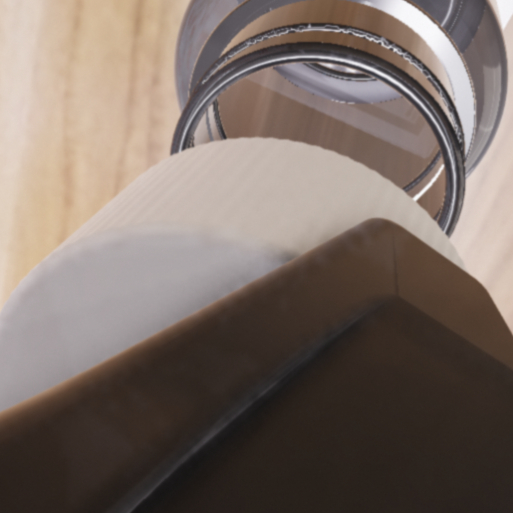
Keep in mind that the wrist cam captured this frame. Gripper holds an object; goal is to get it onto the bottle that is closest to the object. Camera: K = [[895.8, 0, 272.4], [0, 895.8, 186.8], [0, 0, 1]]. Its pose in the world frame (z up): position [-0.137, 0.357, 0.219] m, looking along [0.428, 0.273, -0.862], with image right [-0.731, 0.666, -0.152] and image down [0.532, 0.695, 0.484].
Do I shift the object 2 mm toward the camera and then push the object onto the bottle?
No. Swing the object's rear end 9 degrees right and 6 degrees away from the camera, pivoting on its leading end. Then make that move, and guide it straight on.
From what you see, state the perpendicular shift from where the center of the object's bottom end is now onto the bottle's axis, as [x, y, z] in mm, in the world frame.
[-2.2, -1.3, 0.0]
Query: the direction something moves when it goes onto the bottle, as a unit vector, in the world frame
[0.00, 0.00, -1.00]
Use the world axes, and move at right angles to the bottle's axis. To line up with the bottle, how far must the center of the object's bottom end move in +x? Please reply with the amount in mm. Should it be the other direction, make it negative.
-2
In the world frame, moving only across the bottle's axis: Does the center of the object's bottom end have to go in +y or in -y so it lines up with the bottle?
-y
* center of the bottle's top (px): [312, 187]
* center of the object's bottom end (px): [275, 332]
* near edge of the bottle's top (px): [346, 48]
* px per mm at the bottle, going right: 9.0
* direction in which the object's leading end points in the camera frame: [0.28, -0.36, 0.89]
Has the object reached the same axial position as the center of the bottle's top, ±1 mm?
no
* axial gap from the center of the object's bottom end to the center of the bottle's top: 23 mm
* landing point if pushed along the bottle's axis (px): [305, 205]
